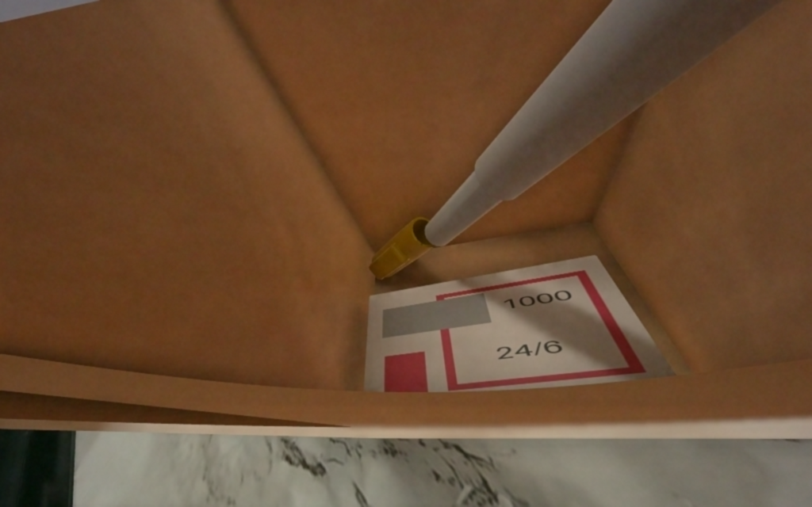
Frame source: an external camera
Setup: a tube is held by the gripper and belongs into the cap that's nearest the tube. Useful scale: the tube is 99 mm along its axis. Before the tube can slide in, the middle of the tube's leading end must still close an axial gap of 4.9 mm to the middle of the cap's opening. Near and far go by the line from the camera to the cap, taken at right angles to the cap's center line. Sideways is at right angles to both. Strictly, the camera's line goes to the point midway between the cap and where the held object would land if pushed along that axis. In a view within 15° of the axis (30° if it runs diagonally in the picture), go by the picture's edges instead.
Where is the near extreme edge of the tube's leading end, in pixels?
(428,240)
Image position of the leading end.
(437,233)
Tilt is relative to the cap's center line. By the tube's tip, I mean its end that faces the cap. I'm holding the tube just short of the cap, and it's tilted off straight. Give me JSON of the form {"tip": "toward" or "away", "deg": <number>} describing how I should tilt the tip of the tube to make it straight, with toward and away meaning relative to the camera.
{"tip": "toward", "deg": 13}
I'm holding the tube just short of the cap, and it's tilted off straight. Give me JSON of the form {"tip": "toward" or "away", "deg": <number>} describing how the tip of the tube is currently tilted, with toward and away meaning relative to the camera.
{"tip": "away", "deg": 13}
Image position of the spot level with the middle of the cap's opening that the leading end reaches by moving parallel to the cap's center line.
(427,240)
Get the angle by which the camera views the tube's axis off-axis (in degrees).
34
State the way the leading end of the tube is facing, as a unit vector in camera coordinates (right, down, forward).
[-0.29, 0.31, 0.91]
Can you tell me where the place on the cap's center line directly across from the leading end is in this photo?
(434,224)
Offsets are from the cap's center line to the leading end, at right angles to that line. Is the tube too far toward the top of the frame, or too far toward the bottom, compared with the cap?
Too far toward the bottom
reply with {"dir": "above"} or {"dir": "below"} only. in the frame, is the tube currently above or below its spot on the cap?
{"dir": "below"}
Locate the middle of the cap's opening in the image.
(425,232)
